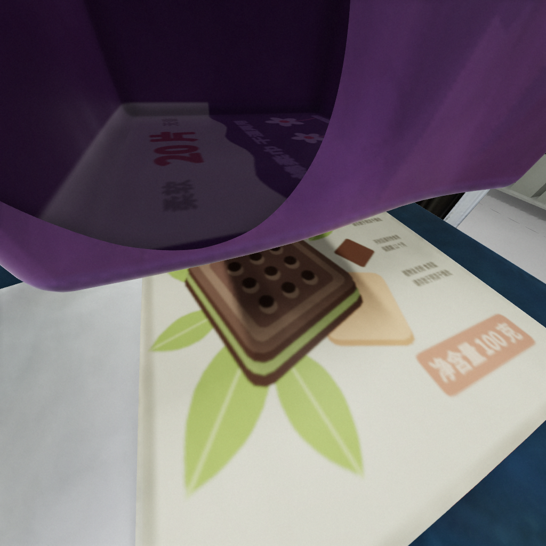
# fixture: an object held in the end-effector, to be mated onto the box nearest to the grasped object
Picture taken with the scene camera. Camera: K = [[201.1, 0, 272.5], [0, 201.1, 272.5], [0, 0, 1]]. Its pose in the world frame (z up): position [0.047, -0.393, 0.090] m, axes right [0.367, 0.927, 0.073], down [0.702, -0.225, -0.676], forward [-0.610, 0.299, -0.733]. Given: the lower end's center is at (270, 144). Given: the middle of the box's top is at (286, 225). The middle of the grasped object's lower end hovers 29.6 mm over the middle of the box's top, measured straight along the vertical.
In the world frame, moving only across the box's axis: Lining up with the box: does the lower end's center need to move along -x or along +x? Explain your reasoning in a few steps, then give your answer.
Move right ≈ 7.3 mm, along [0.43, 0.90, 0.00]
Move farther from the camera ≈ 11.4 mm, along [-0.90, 0.43, 0.00]
x: 7.3 × 0.43 + 11.4 × -0.9 = -7.1 mm
So: -x
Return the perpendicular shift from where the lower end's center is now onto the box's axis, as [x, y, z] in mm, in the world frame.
[-7.1, 11.5, 0.0]
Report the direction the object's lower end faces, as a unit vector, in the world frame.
[0.01, 0.02, -1.00]
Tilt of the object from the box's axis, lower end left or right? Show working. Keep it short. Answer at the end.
Lower end at (270, 144)
20 mm back along its center line: (274, 8)
If it were straight, that would be at (277, 9)
The difference has a component of 3.3 px left
At about 5.95 px/mm, that's 3.3 / 5.95 = 0.6 mm
Its upper end leans asin(0.6 / 20) = 2° that way, so its lower end points right
So: Right
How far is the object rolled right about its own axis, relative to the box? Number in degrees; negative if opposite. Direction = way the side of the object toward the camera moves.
0
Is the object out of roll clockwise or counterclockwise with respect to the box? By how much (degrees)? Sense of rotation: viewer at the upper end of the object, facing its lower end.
0°
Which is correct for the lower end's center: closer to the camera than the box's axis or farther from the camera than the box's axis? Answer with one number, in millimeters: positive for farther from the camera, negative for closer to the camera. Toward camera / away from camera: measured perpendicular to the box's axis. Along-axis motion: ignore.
-11.4
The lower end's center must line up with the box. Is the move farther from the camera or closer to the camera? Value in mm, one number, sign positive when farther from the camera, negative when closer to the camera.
11.4
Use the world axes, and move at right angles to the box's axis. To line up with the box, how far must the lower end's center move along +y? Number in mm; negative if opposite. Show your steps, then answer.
Move right ≈ 7.3 mm, along [0.43, 0.90, 0.00]
Move farther from the camera ≈ 11.4 mm, along [-0.90, 0.43, 0.00]
y: 7.3 × 0.9 + 11.4 × 0.43 = 11.5 mm
So: 11.5
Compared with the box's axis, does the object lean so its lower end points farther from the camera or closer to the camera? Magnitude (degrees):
0°
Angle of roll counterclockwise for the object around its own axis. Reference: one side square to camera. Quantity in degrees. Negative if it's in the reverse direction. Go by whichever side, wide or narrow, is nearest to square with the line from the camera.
21
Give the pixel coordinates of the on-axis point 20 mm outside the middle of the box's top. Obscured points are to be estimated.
(294, 171)
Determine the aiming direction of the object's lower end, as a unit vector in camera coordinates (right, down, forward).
[-0.05, 0.68, 0.73]
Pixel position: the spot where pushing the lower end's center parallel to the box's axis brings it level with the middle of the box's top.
(264, 241)
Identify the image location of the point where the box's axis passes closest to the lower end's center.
(299, 135)
